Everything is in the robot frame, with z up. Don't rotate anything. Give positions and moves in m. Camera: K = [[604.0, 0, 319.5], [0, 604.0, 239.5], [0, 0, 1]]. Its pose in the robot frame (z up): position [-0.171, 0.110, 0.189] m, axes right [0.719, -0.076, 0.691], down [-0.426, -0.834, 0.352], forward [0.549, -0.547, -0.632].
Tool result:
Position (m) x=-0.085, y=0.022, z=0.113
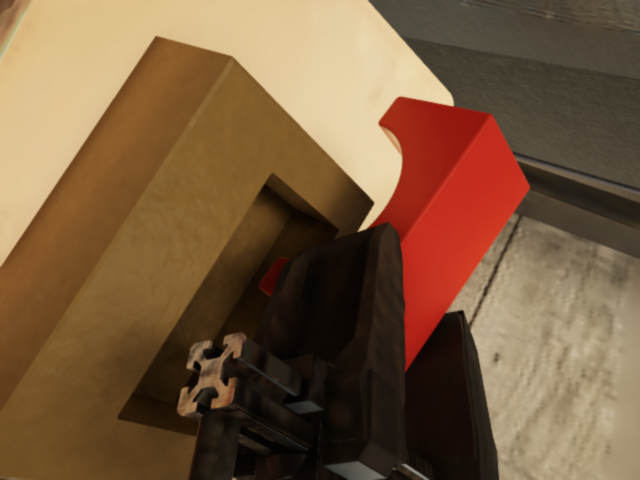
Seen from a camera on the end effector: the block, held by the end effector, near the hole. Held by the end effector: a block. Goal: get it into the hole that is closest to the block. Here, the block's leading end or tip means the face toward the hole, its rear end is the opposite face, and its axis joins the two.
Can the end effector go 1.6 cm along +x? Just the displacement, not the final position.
x=0.016, y=0.000, z=0.000

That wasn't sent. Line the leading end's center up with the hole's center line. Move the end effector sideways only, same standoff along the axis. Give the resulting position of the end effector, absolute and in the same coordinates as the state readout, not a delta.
x=-0.123, y=0.011, z=0.113
